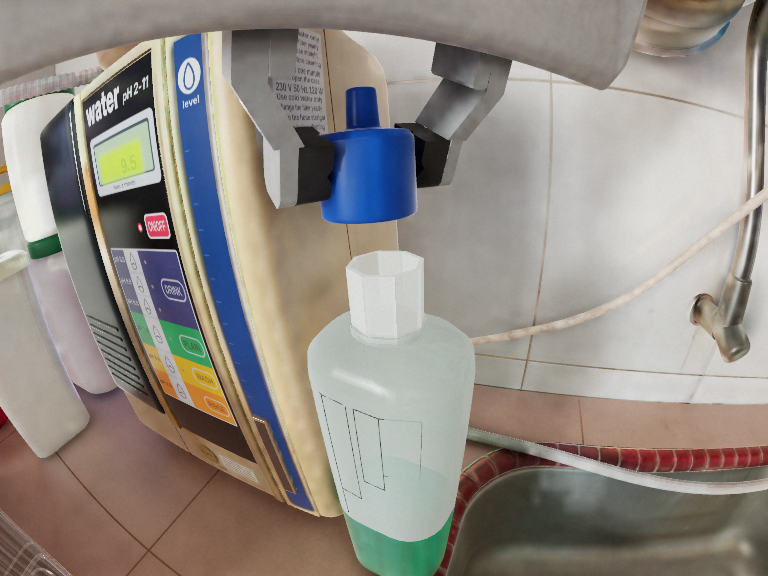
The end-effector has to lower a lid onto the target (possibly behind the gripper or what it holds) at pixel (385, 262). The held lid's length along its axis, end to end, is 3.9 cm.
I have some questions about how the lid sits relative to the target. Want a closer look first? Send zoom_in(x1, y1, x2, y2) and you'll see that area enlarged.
zoom_in(260, 80, 550, 370)
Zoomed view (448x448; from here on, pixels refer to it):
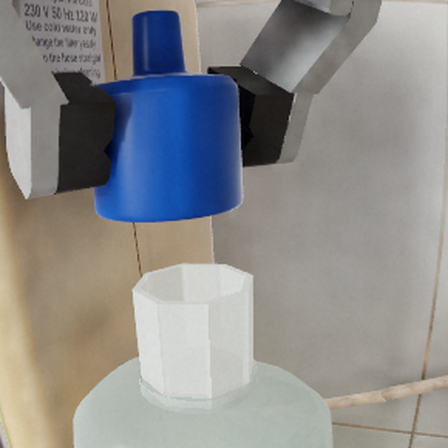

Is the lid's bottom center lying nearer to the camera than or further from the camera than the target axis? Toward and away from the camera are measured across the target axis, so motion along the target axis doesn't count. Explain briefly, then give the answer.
Bottom at (169, 206), target at (193, 282)
Gap along the axis ≈ 13.7 mm
Pushed straight on, it lands at (173, 271)
Its miss has a component of 11.3 px further from the camera
Scale that way ≈ 1.7 px/mm
Offset = 11.3 / 1.7 = 6.6 mm
Answer: Further

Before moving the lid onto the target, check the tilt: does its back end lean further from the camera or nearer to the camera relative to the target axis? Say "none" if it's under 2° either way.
none
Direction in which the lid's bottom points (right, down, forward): [0.06, 0.92, 0.39]
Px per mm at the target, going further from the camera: 1.8
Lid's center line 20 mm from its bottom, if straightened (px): (162, 105)
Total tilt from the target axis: 1°
